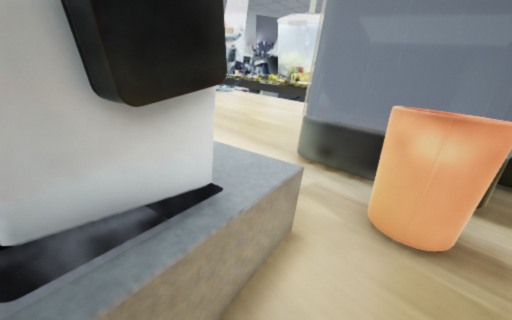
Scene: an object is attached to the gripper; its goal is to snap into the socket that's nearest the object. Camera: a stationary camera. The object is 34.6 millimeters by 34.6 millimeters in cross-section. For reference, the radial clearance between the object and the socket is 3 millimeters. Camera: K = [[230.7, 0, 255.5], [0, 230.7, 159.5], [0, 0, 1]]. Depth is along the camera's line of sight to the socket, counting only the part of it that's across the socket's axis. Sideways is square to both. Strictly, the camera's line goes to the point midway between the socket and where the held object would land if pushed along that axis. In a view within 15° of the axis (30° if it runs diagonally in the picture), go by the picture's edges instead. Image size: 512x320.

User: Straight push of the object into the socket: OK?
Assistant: Not yet. Turn the object 12° counterclockwise, as seen from its top. Then guide it straight in.
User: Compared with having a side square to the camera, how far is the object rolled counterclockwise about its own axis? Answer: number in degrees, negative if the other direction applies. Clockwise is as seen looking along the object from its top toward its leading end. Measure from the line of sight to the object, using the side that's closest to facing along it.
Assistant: +14
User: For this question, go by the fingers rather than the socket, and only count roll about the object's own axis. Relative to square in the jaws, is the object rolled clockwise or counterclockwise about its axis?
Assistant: Clockwise
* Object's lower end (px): (106, 177)
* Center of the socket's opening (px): (98, 189)
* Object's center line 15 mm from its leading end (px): (98, 111)
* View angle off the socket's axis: 64°
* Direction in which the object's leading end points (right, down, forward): [-0.11, 0.93, 0.34]
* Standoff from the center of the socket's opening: 2.2 mm
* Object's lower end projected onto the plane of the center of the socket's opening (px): (107, 185)
